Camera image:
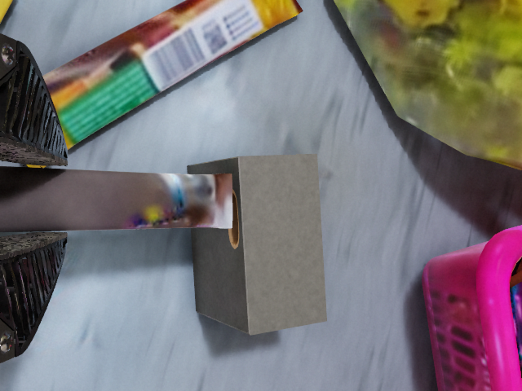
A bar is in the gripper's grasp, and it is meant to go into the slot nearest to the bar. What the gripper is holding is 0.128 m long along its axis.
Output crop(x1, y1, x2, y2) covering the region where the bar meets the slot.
crop(20, 80, 280, 340)
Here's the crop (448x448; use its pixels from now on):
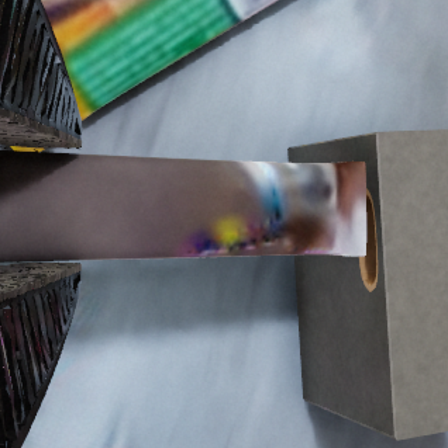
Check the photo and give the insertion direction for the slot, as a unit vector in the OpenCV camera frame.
[0.89, -0.06, 0.46]
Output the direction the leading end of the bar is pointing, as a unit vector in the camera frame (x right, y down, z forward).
[0.77, 0.01, 0.64]
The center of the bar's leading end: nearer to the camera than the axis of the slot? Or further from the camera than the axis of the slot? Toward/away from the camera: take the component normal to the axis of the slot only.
nearer
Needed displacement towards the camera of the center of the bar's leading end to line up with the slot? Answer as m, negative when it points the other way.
-0.0070
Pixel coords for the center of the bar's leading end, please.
(365, 208)
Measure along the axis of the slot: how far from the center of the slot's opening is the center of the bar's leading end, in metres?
0.0028 m
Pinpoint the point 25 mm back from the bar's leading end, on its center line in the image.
(274, 208)
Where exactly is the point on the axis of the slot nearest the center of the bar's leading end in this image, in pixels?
(356, 239)
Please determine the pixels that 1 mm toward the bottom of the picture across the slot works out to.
4.1
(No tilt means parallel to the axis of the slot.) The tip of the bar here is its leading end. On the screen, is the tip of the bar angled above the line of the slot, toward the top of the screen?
No
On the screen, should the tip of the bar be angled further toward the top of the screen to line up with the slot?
Yes
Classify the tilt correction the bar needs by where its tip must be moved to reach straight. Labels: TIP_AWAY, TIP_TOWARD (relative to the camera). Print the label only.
TIP_TOWARD
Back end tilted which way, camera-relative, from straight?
Toward the camera.
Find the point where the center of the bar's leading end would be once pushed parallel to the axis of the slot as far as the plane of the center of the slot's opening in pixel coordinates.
(376, 208)
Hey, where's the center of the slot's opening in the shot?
(366, 238)
